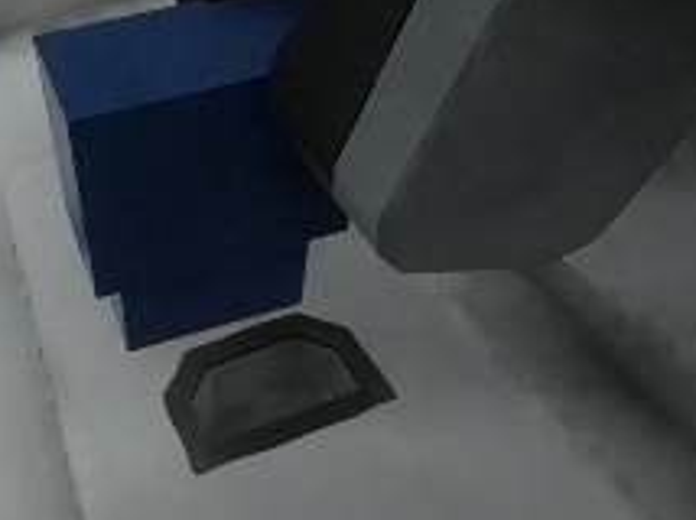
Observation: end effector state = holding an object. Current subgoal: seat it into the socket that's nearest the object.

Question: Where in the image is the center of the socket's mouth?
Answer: x=268, y=381

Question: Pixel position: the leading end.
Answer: x=202, y=297

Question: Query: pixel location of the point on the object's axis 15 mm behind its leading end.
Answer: x=199, y=174

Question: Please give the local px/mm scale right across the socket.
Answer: 8.7

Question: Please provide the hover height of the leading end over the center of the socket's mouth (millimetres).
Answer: 19

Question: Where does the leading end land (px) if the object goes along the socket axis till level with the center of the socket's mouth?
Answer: x=218, y=399

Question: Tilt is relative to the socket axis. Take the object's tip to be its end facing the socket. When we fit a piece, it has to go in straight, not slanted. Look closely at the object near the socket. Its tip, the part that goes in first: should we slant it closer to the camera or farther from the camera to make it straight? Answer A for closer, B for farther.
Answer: B

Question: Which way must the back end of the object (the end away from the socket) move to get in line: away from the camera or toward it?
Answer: Toward it

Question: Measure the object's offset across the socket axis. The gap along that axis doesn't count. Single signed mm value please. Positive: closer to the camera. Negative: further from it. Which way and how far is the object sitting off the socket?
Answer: 2

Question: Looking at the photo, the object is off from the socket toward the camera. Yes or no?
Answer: Yes

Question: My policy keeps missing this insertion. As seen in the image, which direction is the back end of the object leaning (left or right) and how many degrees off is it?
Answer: Right, 5 degrees
